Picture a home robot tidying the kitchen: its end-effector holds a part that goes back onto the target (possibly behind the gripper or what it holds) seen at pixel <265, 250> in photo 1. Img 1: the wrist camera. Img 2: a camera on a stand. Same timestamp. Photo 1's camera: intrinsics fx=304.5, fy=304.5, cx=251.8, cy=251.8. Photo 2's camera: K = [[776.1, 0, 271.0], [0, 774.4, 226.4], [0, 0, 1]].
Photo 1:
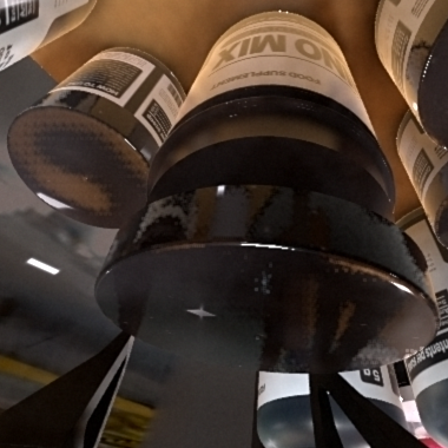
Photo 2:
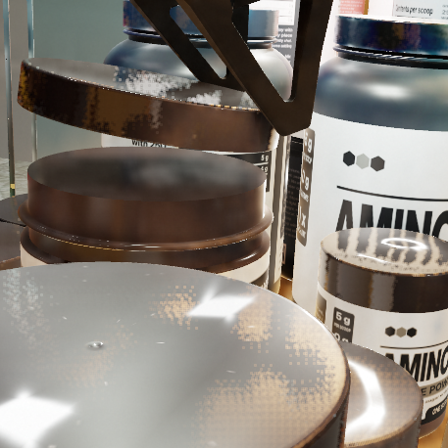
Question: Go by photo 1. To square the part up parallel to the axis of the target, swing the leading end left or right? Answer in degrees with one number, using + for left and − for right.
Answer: 2.0

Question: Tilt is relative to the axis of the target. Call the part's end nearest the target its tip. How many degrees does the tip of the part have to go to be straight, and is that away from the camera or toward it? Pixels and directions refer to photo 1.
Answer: 7.7°, away from the camera

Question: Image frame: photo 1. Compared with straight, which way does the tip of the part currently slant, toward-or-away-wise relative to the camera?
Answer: Toward the camera

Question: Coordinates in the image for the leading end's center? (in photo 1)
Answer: (263, 291)

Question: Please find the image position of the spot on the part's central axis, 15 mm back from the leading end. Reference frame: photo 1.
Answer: (260, 325)

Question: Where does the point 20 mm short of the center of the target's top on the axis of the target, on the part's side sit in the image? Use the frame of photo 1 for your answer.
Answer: (263, 284)

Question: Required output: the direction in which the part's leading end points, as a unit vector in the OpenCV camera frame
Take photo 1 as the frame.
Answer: [0.10, -0.83, 0.55]

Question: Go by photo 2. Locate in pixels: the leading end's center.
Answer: (151, 122)

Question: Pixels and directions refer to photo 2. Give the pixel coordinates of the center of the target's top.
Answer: (149, 170)

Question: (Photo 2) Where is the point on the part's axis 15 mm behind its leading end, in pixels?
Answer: (155, 91)

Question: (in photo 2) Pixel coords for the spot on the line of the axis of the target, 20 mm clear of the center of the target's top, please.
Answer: (150, 129)

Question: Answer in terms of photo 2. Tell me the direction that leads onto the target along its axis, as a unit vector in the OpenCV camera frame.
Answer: [-0.06, 0.95, 0.29]

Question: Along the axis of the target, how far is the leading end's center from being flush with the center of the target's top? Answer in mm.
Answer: 23.7 mm

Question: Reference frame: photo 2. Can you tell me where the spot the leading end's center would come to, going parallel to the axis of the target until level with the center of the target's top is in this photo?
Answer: (150, 170)

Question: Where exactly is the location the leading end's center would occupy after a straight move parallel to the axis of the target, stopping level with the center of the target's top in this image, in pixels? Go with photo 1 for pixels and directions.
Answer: (265, 250)
